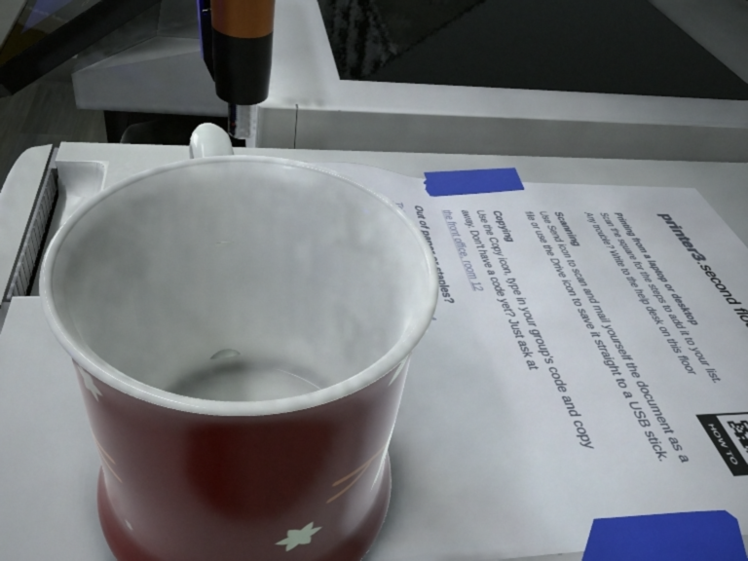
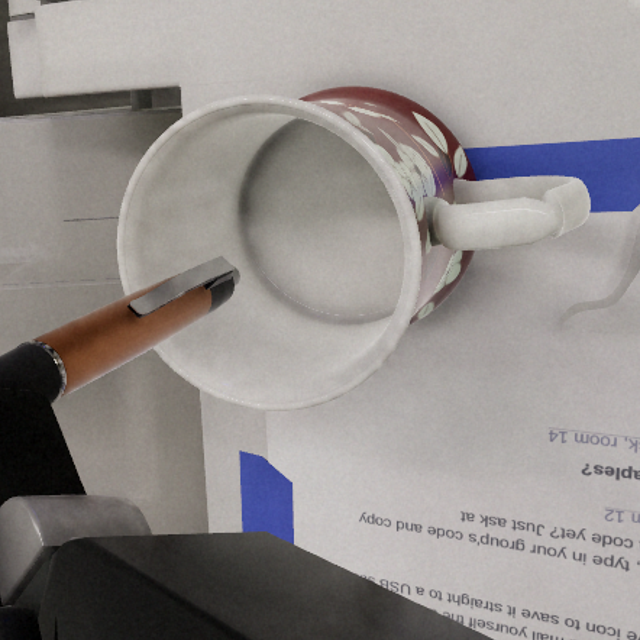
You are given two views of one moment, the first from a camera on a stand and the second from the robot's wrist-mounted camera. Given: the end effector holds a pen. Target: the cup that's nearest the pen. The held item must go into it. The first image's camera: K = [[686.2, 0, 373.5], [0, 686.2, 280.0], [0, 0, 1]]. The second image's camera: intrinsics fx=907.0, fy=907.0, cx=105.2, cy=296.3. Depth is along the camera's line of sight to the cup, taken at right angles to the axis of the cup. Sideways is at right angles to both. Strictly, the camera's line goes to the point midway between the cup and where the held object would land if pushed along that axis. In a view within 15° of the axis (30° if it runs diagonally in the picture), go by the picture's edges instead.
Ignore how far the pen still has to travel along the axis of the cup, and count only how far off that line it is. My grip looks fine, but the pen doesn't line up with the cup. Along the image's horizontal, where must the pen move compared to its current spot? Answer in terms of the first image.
To the right of it.
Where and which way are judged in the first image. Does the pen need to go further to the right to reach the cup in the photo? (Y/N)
Y
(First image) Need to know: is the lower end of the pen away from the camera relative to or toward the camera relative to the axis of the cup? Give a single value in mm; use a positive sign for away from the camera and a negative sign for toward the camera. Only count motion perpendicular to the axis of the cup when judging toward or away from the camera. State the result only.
5
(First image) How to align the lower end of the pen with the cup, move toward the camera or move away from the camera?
toward
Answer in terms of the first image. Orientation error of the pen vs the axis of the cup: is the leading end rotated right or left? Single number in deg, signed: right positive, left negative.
0.2
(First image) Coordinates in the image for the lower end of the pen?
(242, 133)
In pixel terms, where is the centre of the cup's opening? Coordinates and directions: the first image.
(246, 257)
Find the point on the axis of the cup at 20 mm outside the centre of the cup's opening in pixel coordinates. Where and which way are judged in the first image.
(248, 188)
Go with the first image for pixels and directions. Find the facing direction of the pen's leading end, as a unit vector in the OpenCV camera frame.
[-0.13, 0.74, 0.66]
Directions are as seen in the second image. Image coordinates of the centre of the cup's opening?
(255, 256)
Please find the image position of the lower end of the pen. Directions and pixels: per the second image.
(230, 275)
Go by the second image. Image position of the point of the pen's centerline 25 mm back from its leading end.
(186, 297)
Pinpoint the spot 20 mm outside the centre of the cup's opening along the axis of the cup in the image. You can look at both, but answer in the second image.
(227, 271)
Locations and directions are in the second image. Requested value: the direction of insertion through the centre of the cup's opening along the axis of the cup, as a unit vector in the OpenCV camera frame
[0.52, -0.23, 0.82]
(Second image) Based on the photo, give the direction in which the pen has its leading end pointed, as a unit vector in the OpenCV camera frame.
[0.52, -0.23, 0.82]
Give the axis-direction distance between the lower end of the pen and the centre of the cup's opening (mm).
31 mm
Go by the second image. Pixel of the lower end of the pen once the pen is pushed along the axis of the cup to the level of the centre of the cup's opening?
(273, 252)
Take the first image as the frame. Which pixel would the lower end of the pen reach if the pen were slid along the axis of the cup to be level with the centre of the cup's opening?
(240, 243)
